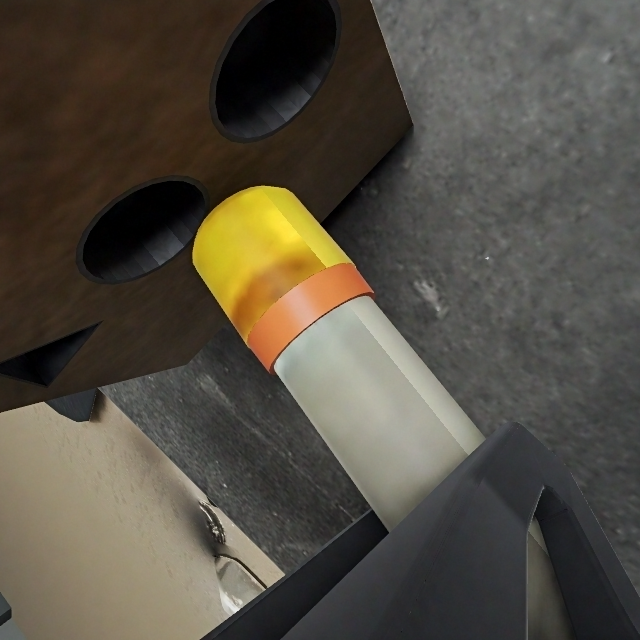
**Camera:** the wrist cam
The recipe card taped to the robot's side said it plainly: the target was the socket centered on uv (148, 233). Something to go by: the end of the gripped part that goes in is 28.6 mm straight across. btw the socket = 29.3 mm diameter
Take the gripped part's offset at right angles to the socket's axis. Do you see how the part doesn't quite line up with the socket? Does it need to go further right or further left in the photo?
It needs to go further left.

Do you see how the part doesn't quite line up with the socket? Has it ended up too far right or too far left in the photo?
It's ended up too far right.

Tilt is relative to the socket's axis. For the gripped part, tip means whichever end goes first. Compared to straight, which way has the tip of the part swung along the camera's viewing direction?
Away from the camera

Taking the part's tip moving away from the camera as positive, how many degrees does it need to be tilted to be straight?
-4.4°

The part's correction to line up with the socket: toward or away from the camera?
Toward

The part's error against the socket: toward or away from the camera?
Away

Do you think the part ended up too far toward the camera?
No

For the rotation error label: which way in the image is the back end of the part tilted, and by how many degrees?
Left, 4.0°

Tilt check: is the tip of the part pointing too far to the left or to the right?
right
